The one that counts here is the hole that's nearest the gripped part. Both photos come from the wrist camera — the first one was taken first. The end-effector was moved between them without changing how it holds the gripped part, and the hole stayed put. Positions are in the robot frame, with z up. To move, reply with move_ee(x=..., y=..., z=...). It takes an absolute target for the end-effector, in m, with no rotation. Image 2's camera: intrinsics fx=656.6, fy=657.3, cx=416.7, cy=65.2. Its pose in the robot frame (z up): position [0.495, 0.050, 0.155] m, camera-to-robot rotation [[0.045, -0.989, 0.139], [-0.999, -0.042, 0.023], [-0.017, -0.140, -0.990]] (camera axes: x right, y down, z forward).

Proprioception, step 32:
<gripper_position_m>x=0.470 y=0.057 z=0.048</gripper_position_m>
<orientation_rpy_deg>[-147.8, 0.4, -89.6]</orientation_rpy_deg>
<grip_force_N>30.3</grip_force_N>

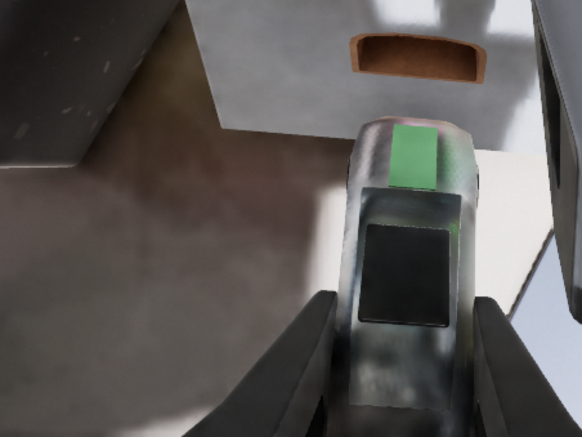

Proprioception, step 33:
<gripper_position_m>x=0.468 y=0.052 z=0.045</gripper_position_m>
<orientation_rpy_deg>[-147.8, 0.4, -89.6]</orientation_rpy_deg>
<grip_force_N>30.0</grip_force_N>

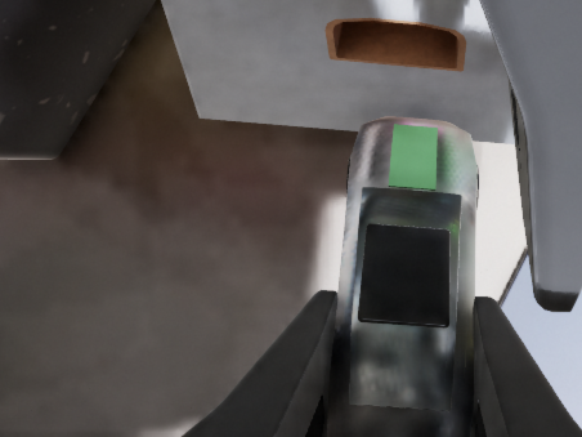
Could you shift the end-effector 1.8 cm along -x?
move_ee(x=0.450, y=0.052, z=0.045)
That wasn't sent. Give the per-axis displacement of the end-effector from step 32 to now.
x=-0.002 y=-0.005 z=-0.003
